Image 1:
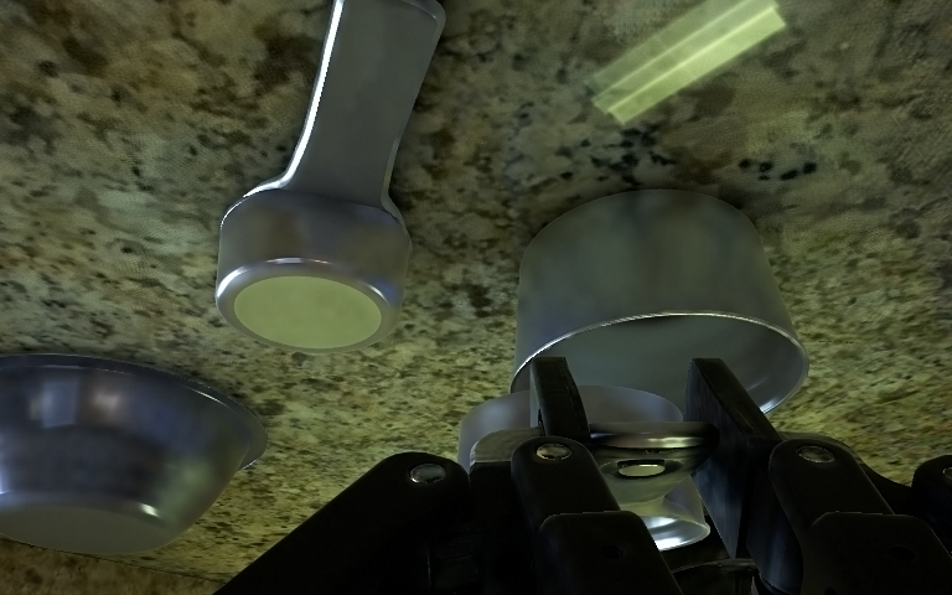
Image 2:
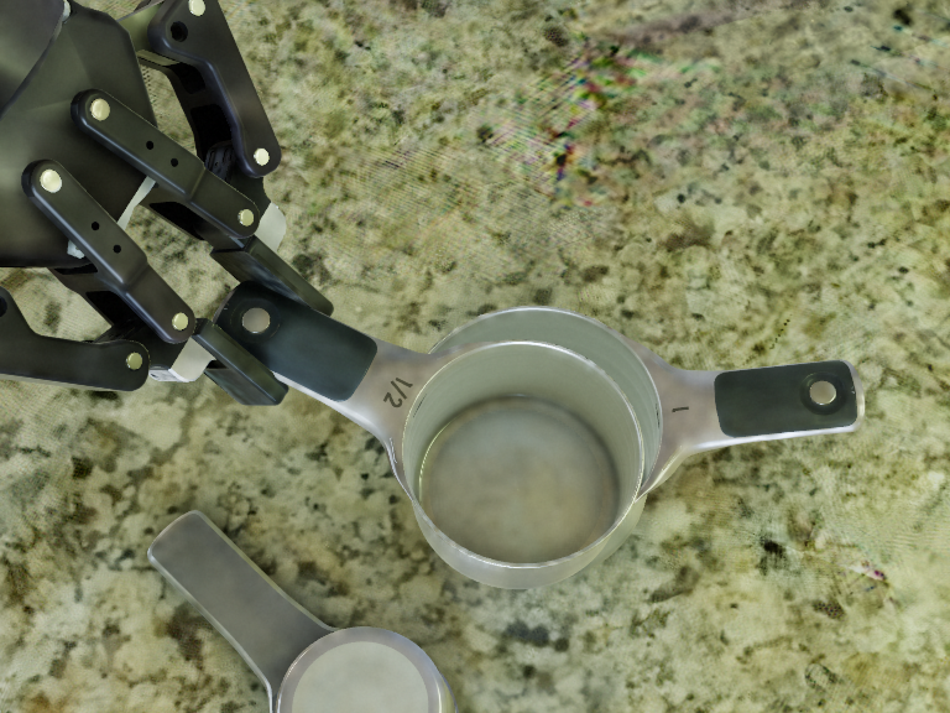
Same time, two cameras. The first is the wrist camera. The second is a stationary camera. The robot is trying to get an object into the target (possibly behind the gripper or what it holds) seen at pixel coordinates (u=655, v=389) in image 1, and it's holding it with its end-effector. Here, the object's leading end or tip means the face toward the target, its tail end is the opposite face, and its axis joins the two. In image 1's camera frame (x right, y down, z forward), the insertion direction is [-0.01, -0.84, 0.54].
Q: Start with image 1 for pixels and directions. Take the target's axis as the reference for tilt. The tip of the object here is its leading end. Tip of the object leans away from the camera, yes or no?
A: No

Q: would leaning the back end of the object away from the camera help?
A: no

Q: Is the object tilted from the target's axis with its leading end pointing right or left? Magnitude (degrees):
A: 1° right

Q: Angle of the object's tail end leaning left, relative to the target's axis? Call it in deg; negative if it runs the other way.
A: 1

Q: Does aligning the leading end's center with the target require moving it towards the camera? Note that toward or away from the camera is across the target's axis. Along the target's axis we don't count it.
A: yes

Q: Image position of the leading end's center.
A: (569,420)

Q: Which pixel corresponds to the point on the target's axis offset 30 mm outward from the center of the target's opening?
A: (669,487)

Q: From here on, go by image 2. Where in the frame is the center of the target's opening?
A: (530,423)

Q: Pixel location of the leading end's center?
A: (516,490)

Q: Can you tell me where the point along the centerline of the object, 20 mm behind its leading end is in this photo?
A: (519,467)

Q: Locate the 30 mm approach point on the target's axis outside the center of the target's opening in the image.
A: (525,382)

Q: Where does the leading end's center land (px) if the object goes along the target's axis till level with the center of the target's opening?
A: (517,497)

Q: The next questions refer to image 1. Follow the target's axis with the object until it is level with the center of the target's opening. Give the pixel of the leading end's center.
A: (567,400)

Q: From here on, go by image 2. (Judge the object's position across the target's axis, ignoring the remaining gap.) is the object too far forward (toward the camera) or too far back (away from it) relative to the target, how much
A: too far forward, 25.4 mm

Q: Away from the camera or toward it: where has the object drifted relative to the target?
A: Toward it
